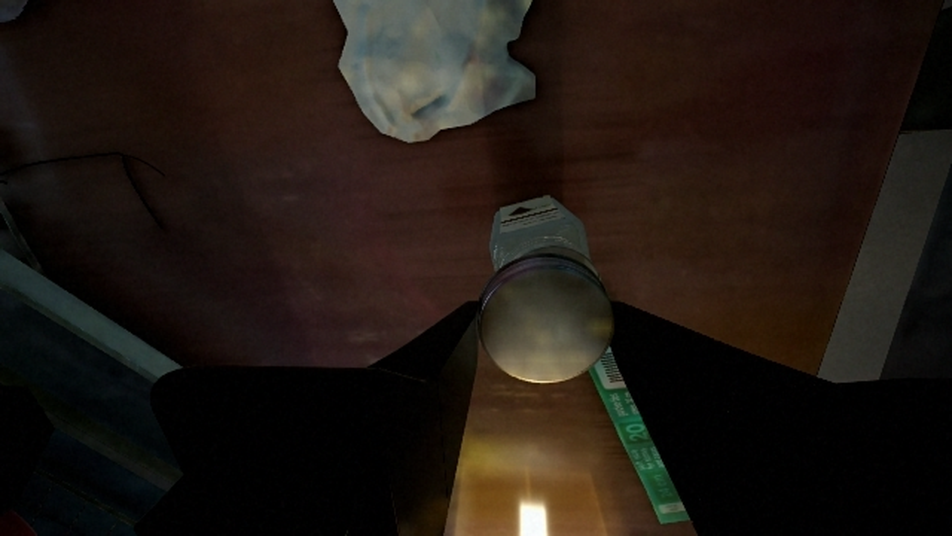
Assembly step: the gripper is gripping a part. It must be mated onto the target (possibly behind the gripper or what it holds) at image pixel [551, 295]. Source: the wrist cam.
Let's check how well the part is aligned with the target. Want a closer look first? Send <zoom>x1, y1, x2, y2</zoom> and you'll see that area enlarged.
<zoom>440, 200, 690, 450</zoom>
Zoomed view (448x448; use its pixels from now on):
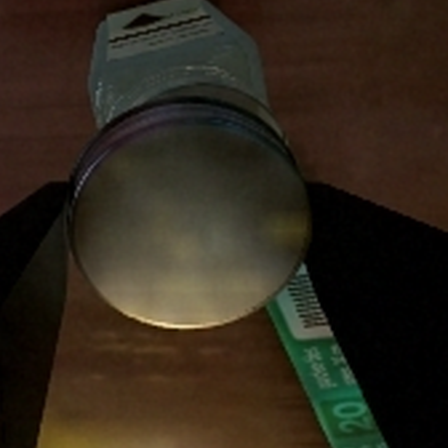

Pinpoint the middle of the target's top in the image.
(198, 171)

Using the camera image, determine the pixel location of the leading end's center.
(181, 204)

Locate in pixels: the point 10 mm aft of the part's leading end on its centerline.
(187, 231)

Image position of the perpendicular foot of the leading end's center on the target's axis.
(208, 199)

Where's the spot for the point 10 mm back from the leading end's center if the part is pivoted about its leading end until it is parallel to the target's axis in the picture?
(187, 231)

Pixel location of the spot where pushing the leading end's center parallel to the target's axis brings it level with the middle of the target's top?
(174, 175)

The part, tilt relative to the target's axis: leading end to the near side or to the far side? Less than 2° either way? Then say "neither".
neither

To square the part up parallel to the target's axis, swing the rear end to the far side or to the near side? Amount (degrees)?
near side, 0.3°

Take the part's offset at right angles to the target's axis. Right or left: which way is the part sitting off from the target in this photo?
left

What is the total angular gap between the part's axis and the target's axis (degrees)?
0.3°
